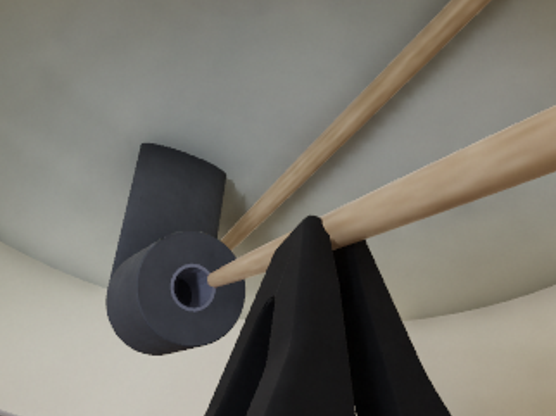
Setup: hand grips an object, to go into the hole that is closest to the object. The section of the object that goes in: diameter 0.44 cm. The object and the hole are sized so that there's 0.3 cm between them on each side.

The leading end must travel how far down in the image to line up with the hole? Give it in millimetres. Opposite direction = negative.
0

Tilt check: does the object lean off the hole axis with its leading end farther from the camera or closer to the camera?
farther

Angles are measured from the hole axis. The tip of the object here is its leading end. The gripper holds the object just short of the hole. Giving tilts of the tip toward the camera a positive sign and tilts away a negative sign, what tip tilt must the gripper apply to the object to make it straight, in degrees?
+4°

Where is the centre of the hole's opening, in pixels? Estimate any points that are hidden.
(193, 287)

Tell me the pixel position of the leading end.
(212, 280)

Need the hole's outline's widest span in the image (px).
41

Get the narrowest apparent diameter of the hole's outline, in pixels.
38

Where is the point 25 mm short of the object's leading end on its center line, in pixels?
(248, 266)

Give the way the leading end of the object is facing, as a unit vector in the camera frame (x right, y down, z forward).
[-0.40, 0.26, 0.88]

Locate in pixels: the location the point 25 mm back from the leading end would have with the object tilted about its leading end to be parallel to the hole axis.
(255, 263)

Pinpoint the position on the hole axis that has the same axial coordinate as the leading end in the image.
(211, 280)
